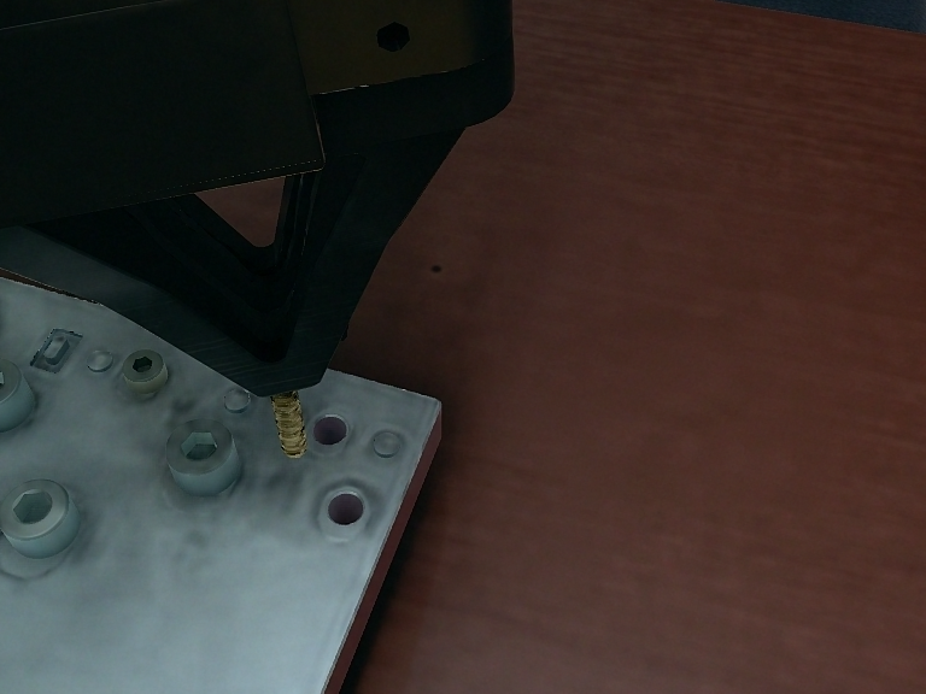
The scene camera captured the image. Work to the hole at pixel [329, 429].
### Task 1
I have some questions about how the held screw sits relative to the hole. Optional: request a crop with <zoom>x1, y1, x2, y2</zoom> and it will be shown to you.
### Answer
<zoom>220, 360, 420, 560</zoom>
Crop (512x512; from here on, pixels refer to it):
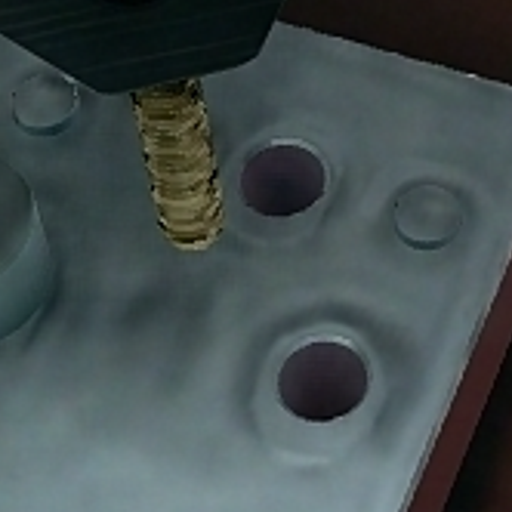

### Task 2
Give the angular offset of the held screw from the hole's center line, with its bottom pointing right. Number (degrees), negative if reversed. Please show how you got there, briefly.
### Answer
Bottom at (195, 232)
10 mm back along its center line: (179, 154)
If it were straight, that would be at (179, 158)
The difference has a component of 0.9 px right
At about 14.26 px/mm, that's 0.9 / 14.26 = 0.1 mm
Its top leans asin(0.1 / 10) = 1° that way, so its bottom points left
Answer: -1

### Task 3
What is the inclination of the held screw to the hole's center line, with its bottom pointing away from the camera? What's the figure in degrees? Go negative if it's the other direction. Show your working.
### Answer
If it were straight, the held screw would be seen about 32° from end-on
It's seen about 34° from end-on
Its top leans 34 - 32 = 2° away from the camera, so its bottom points toward the camera
Answer: -2

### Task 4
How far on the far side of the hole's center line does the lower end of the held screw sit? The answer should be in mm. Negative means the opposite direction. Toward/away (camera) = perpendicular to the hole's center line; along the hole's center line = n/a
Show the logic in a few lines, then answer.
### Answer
Bottom at (195, 232), hole at (282, 177)
Gap along the axis ≈ 3.6 mm
Pushed straight in, it lands at (200, 257)
Its miss has a component of 62.6 px toward the camera
Scale that way ≈ 11.13 px/mm
Offset = 62.6 / 11.13 = 5.6 mm
Answer: -5.6
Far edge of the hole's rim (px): (275, 142)
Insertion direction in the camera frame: [-0.01, 0.60, 0.80]
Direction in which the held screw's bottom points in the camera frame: [-0.01, 0.63, 0.78]
